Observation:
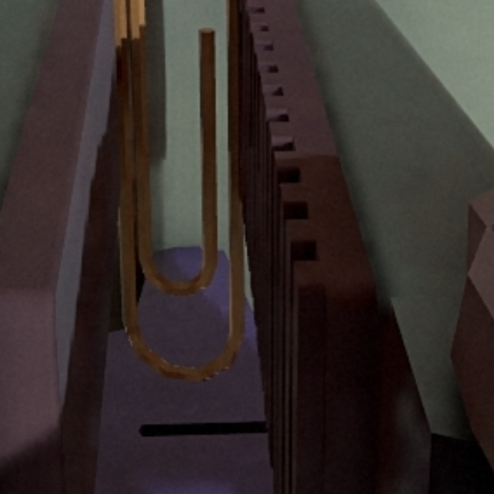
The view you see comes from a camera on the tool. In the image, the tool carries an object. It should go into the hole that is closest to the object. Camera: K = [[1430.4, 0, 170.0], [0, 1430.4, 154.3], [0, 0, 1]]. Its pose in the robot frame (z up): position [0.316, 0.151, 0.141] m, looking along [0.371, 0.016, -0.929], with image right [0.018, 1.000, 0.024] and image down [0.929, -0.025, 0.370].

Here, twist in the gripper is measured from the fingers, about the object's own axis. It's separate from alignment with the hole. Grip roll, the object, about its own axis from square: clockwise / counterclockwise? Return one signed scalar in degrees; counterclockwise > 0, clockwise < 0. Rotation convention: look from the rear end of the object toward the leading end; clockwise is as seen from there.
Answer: -15
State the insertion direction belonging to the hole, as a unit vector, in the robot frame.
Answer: [1.00, 0.00, 0.00]
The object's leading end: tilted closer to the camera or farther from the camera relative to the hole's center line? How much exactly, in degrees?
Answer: Closer, 1°
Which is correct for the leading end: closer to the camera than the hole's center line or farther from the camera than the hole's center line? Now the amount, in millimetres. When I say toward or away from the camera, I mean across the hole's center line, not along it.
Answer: Farther, 0.3 mm
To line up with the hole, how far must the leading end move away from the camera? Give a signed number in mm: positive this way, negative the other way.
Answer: -0.3
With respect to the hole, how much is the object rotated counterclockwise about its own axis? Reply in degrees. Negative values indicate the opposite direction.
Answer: -16
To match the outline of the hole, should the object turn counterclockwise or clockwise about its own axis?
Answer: Counterclockwise
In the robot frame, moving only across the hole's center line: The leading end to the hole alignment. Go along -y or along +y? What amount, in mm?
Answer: +y, 1.6 mm
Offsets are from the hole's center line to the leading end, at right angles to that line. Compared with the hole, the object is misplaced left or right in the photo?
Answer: Left
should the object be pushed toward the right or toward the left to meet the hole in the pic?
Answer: toward the right
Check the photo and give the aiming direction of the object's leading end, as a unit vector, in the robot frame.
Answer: [1.00, 0.01, 0.02]
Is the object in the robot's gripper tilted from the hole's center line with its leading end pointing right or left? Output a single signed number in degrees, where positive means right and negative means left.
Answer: 0
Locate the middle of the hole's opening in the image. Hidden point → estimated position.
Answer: (203, 428)
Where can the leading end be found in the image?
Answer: (184, 379)
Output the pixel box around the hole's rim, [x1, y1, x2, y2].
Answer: [137, 421, 270, 436]
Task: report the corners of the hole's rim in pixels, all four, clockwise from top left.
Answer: (137, 424), (268, 421), (270, 433), (138, 436)
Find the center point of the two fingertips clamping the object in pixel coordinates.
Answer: (177, 84)
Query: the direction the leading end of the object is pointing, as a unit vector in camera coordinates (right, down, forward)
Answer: [0.02, 0.93, 0.36]
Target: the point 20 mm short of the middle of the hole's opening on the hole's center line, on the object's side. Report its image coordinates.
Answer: (201, 214)
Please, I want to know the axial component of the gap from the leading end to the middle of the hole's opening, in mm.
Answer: 4.7 mm
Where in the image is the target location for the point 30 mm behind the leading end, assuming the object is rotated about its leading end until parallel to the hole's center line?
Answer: (178, 37)
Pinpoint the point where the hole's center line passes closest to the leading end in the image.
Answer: (203, 381)
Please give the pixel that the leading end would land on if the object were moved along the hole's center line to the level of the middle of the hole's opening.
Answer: (185, 427)
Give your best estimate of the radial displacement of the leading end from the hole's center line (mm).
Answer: 1.6 mm
